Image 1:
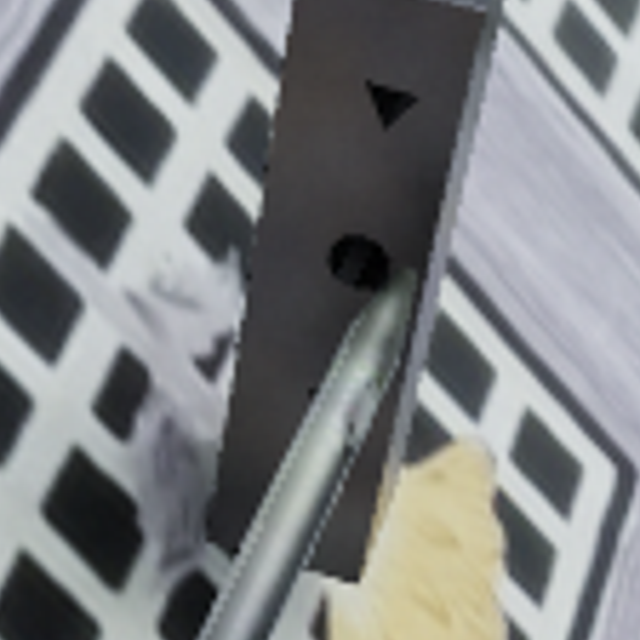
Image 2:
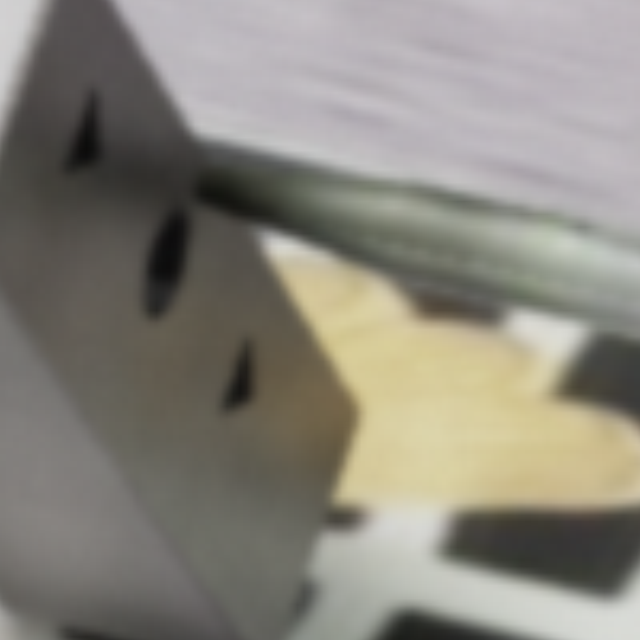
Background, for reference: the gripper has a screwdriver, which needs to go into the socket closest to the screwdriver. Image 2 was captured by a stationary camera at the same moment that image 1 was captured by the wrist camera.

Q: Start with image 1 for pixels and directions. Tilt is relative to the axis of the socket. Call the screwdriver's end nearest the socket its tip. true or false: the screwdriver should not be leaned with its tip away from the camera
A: true

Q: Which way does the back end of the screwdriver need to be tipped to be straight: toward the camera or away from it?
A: The back end needs to be tipped away from the camera.

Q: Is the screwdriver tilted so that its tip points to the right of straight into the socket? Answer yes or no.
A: yes

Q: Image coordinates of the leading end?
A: (406, 275)

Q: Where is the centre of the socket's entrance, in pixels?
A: (359, 262)

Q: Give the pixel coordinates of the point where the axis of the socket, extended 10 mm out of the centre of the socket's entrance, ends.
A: (337, 314)

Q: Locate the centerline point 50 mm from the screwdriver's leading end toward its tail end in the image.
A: (285, 515)

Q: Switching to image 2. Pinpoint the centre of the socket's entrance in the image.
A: (166, 263)

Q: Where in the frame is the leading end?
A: (203, 183)

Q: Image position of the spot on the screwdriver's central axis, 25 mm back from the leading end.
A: (557, 269)

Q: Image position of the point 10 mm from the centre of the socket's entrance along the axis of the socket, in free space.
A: (313, 300)

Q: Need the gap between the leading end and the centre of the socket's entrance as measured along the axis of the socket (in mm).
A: 1 mm

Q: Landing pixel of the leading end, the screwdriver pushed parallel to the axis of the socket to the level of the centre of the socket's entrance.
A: (193, 181)

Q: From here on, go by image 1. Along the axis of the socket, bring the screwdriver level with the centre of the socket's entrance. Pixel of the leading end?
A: (407, 272)

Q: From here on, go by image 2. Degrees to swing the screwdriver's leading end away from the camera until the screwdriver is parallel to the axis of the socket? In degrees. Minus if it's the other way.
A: -7

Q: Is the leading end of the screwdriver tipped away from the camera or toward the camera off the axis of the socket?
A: away
